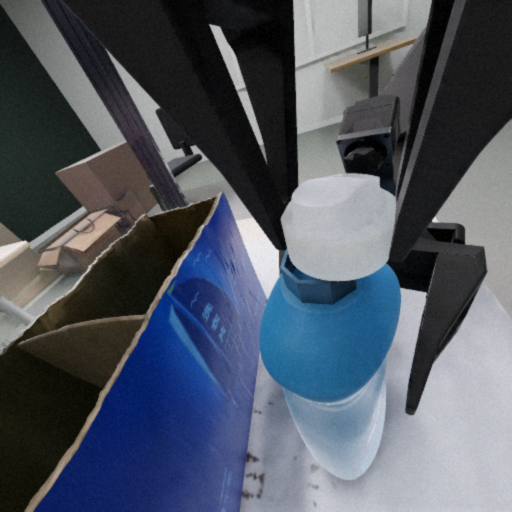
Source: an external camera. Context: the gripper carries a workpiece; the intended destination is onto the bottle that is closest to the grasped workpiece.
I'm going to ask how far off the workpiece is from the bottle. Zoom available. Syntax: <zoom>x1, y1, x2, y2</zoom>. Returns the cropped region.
<zoom>190, 70, 430, 310</zoom>
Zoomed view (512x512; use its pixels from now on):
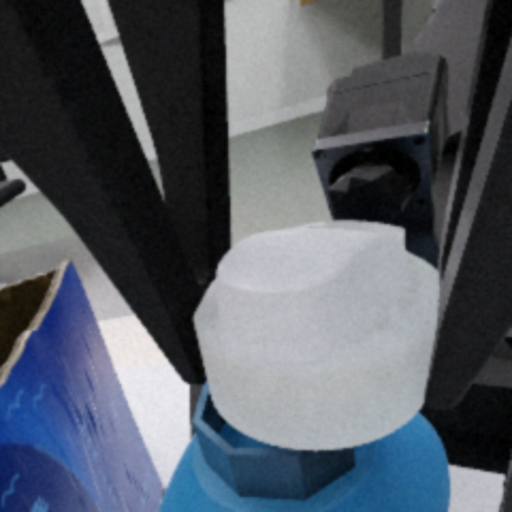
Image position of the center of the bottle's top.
(270, 398)
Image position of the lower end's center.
(311, 373)
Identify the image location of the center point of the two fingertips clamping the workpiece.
(310, 371)
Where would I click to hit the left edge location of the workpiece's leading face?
(209, 383)
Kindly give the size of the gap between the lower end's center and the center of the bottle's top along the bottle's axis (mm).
4.2 mm
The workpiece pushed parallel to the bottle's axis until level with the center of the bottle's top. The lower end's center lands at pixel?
(313, 394)
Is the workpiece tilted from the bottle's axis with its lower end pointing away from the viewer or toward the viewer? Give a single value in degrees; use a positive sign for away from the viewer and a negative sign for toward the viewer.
+1
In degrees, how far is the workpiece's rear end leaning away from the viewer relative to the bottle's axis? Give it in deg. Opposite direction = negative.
-1
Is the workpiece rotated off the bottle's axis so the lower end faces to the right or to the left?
left
